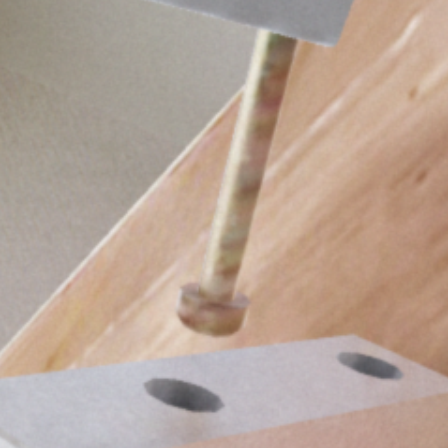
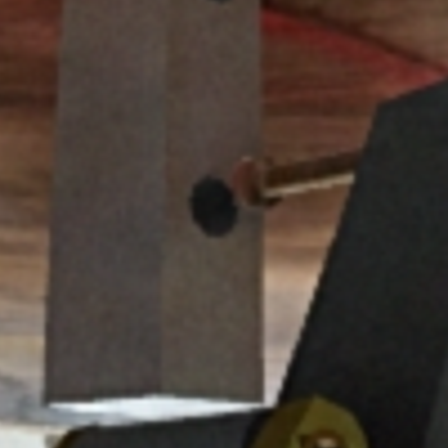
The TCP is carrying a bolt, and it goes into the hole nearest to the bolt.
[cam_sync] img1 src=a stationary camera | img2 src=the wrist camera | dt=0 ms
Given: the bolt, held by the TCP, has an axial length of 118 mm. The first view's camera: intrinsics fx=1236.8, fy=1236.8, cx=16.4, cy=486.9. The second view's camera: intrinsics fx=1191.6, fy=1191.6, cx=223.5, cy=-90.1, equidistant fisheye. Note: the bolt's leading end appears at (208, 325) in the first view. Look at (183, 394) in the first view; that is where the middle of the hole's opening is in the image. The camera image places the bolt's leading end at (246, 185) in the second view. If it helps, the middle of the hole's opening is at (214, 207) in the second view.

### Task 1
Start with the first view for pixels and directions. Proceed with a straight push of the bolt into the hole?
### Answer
No. Swing the bolt's back end 2° right and 4° to the far side, pivoting on its leading end. Move the bolt 1.8 mm to the near side. Then push it straight in.
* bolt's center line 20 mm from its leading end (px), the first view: (247, 164)
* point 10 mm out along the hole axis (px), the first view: (205, 319)
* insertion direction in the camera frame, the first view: [-0.20, 0.88, 0.43]
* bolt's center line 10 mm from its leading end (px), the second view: (290, 177)
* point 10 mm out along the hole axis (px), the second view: (254, 195)
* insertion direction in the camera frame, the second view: [-0.65, 0.36, 0.66]
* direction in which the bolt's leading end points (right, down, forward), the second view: [-0.66, 0.29, 0.70]
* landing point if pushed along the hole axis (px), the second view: (211, 196)
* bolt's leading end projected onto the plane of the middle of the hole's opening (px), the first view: (189, 391)
